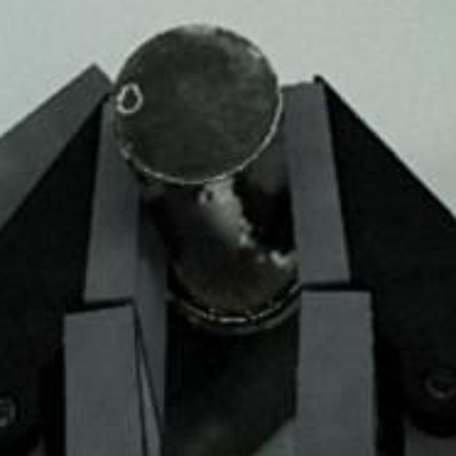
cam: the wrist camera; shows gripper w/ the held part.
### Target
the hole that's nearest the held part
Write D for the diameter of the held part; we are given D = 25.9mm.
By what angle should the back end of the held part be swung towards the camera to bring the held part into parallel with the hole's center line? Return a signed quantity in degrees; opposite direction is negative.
-4.1
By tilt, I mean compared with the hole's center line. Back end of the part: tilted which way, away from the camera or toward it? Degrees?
Toward the camera, 4.1°
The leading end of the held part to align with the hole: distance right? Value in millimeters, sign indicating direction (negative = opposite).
-15.5
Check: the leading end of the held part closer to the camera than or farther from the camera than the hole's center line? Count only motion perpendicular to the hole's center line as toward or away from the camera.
farther
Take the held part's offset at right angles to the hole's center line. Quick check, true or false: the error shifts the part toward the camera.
False
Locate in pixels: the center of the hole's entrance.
(155,318)
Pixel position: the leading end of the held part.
(236,254)
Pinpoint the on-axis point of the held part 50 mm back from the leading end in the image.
(206,145)
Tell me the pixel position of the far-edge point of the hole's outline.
(130,242)
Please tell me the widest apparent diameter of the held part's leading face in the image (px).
162 px
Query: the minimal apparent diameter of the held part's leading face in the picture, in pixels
160 px
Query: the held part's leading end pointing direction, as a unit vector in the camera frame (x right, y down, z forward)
[0.11, 0.51, 0.85]
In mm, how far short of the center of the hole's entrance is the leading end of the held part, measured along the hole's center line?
5.1 mm
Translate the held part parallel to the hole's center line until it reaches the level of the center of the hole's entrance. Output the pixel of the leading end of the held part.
(239,265)
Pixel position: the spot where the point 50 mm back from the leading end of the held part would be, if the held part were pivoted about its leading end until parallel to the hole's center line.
(203,118)
